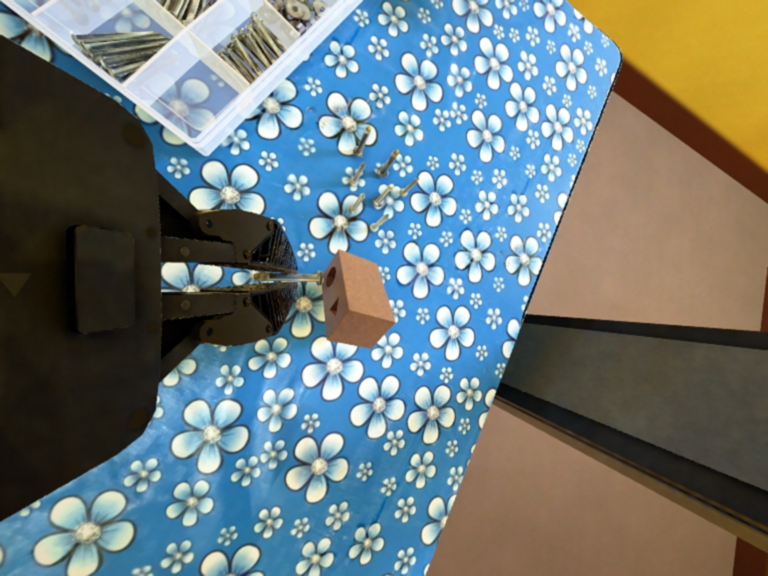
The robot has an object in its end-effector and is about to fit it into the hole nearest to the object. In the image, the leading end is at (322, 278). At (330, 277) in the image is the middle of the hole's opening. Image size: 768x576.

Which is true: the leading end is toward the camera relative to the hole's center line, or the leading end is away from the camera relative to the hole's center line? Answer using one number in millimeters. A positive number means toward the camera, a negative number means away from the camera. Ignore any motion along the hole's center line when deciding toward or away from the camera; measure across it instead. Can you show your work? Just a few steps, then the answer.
Leading end at (322, 278), hole at (330, 277)
Gap along the axis ≈ 3.0 mm
Pushed straight in, it lands at (326, 279)
Its miss has a component of 3.7 px away from the camera
Scale that way ≈ 0.46 px/mm
Offset = 3.7 / 0.46 = 8.0 mm
Final answer: -8.0
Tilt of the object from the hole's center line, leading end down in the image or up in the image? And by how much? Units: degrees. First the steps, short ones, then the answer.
Leading end at (322, 278)
30 mm back along its center line: (281, 277)
If it were straight, that would be at (283, 265)
The difference has a component of 11.3 px down in the image
At about 1.42 px/mm, that's 11.3 / 1.42 = 8.0 mm
Its rear end leans asin(8.0 / 30) = 15° that way, so its leading end points up in the image
Final answer: Up, 15°
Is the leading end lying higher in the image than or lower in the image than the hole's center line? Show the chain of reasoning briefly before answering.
Leading end at (322, 278), hole at (330, 277)
Gap along the axis ≈ 3.0 mm
Pushed straight in, it lands at (326, 279)
Its miss has a component of 3.5 px down in the image
Scale that way ≈ 1.33 px/mm
Offset = 3.5 / 1.33 = 2.6 mm
Final answer: Lower
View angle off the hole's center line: 70°
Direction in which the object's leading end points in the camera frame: [0.83, 0.00, 0.55]
